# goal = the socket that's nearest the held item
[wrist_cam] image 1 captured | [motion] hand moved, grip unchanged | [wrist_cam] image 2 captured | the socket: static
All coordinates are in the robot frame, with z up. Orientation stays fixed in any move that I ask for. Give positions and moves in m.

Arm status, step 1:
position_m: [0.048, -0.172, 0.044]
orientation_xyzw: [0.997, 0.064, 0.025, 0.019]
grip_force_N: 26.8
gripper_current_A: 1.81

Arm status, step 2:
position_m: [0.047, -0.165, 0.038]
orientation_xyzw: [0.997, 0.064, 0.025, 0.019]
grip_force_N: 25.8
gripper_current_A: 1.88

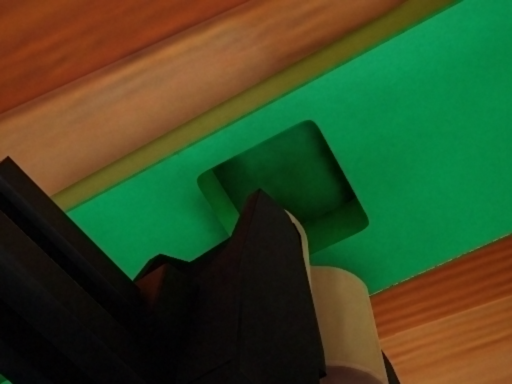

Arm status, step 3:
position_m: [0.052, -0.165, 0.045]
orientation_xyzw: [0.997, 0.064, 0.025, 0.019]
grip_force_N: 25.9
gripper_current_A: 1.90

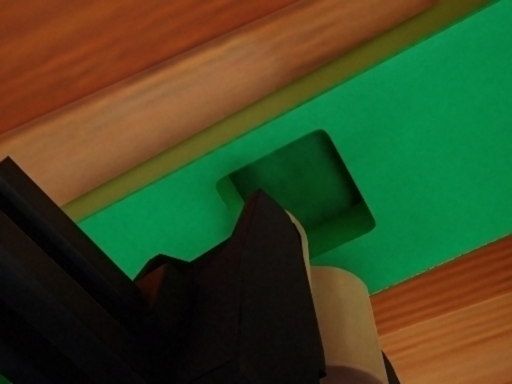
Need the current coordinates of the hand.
[0.052, -0.165, 0.045]

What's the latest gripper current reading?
1.90 A

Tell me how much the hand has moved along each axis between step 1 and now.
[0.004, 0.007, 0.001]

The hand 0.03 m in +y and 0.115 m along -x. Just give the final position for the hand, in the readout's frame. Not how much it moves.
[-0.063, -0.135, 0.045]
